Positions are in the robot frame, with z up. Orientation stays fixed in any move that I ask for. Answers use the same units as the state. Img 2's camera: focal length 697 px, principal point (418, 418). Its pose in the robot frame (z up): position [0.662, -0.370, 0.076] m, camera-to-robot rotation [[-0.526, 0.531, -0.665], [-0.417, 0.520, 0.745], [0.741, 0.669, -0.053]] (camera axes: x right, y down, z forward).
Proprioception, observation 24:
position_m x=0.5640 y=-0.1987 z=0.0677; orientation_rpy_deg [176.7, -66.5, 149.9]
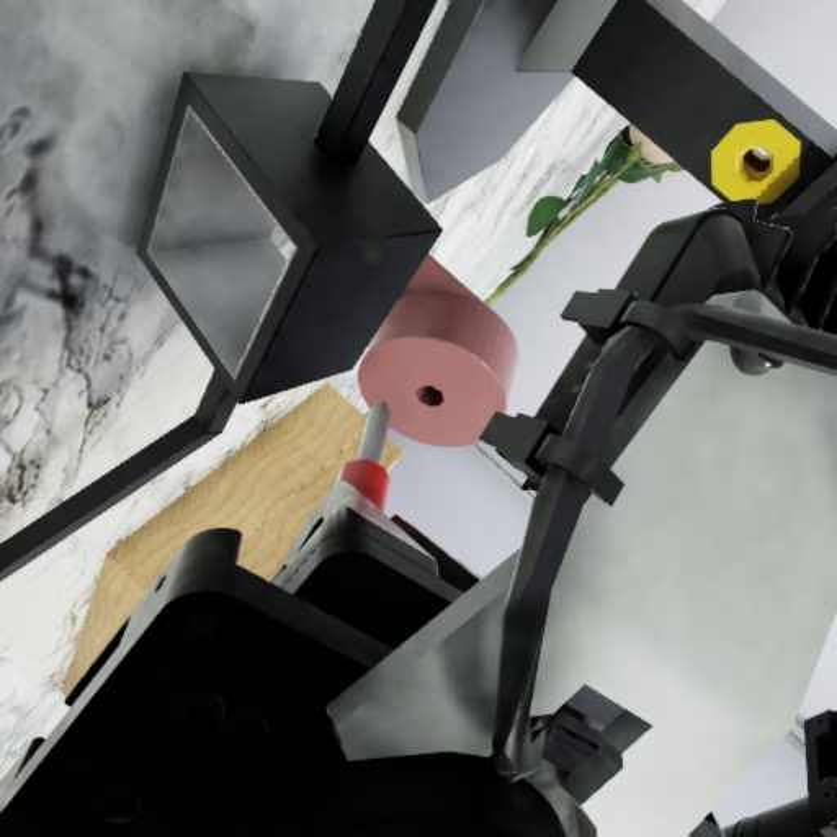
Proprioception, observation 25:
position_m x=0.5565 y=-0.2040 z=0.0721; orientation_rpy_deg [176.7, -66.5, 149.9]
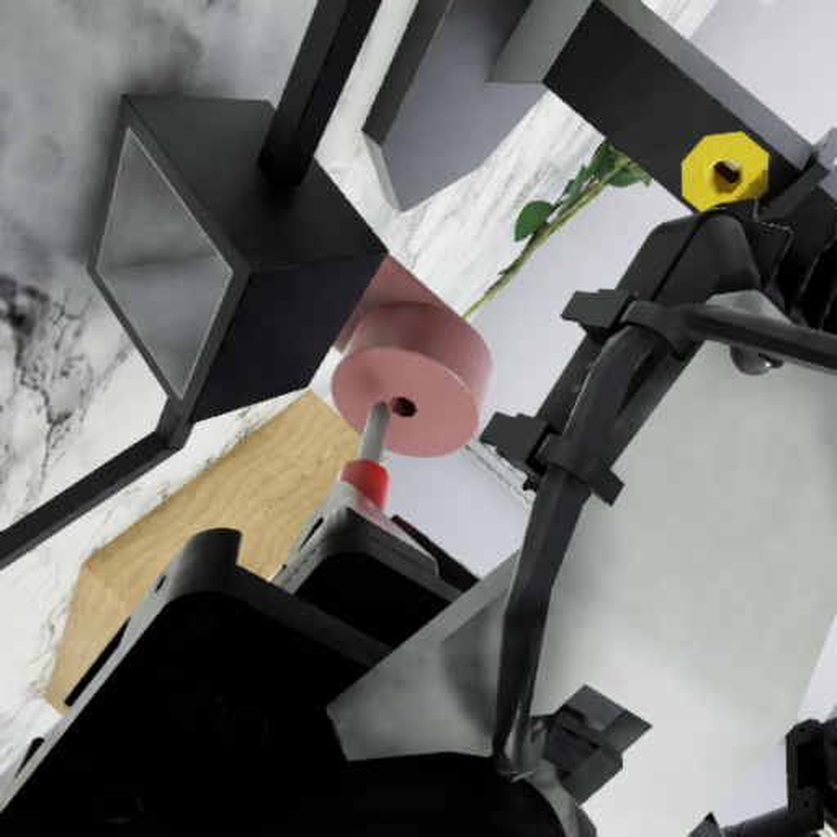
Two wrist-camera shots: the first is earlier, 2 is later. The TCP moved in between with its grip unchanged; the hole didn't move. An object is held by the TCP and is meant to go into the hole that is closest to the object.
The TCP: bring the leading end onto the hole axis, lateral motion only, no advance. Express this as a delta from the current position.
x=-0.0022 y=0.0015 z=0.0067

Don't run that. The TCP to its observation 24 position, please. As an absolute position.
x=0.5640 y=-0.1987 z=0.0677
